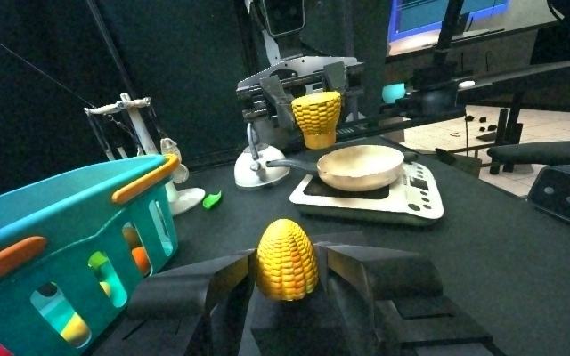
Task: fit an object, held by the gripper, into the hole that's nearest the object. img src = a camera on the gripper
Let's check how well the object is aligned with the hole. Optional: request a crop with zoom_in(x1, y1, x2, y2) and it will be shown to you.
zoom_in(200, 136, 420, 356)
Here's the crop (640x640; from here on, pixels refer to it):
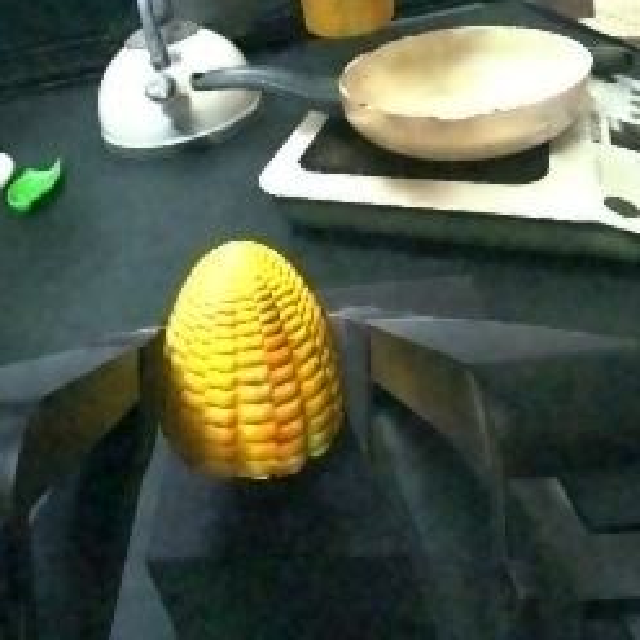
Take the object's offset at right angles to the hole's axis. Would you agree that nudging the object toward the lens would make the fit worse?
Yes
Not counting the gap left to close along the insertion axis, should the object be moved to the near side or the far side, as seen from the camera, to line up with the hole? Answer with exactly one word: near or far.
far
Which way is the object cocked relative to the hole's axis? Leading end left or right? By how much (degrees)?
Left, 8°
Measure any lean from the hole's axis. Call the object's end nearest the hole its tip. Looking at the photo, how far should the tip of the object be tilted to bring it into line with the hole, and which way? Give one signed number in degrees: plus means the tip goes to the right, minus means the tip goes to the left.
8°
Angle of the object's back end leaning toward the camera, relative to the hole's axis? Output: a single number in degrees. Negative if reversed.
-9
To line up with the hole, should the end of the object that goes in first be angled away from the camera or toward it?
away
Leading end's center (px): (252, 407)
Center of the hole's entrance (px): (348, 423)
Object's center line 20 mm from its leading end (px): (245, 326)
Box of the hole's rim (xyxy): [265, 357, 438, 509]
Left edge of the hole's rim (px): (265, 443)
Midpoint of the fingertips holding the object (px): (243, 327)
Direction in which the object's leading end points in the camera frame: [0.08, 0.97, 0.25]
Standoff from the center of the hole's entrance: 24 mm
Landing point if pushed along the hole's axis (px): (272, 480)
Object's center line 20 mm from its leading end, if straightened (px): (233, 338)
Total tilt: 12°
